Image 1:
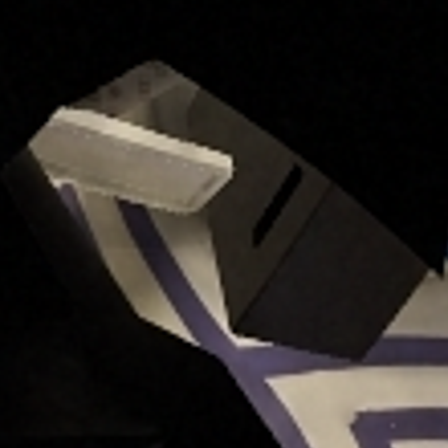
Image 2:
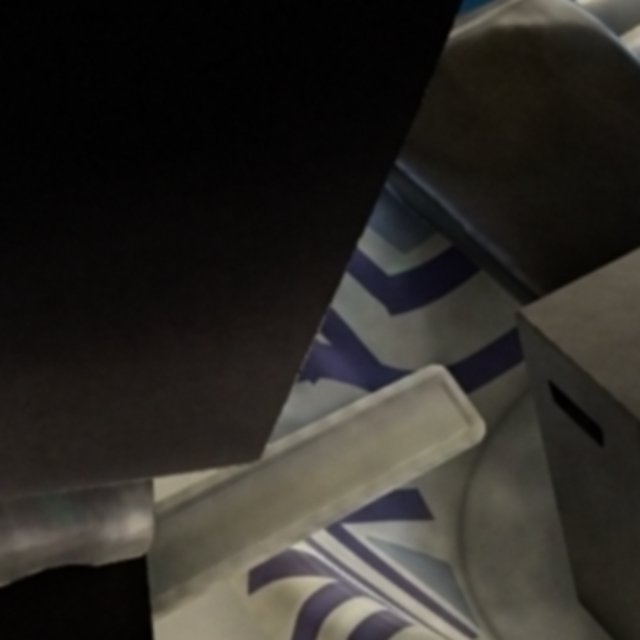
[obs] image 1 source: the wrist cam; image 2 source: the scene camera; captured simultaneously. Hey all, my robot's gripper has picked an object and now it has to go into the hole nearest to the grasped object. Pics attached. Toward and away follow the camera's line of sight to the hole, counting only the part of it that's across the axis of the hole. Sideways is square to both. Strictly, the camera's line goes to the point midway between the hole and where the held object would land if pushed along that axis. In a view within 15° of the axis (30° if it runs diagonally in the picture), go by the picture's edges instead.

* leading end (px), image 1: (214,186)
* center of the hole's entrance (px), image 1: (276,205)
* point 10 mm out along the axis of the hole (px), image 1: (199,183)
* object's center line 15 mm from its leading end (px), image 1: (82,146)
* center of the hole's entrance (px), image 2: (576,414)
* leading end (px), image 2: (465,399)
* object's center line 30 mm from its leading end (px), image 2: (219,531)
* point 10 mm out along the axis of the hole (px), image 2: (499,455)
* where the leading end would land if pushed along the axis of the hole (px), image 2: (550,355)
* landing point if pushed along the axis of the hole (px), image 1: (303,212)
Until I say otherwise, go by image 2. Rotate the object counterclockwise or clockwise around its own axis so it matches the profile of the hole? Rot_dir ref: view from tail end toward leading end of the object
counterclockwise
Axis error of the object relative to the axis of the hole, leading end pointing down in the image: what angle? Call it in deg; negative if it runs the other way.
-0.7
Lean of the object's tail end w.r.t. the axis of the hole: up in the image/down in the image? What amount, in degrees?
down, 0.7 degrees
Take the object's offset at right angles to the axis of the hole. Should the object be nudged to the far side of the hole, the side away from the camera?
Yes
